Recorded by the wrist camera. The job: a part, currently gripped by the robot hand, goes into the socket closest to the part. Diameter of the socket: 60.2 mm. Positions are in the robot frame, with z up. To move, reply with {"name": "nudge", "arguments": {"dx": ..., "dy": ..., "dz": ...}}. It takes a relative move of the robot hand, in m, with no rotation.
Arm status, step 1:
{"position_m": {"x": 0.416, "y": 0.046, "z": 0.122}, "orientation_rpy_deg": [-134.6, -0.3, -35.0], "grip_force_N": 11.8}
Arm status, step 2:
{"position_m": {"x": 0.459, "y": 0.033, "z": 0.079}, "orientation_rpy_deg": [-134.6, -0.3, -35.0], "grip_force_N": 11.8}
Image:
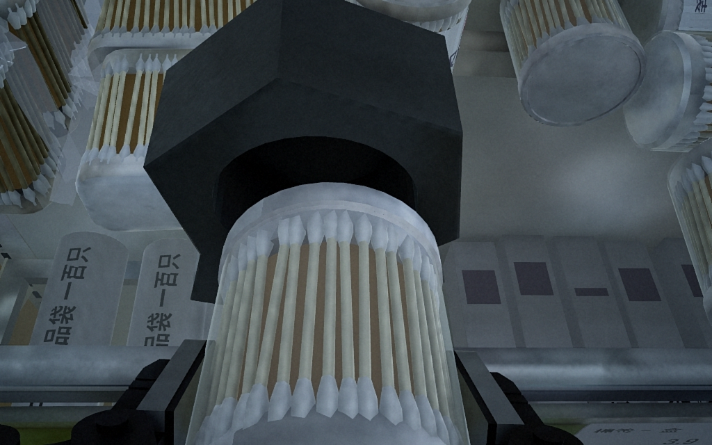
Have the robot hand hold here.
{"name": "nudge", "arguments": {"dx": 0.000, "dy": 0.000, "dz": 0.000}}
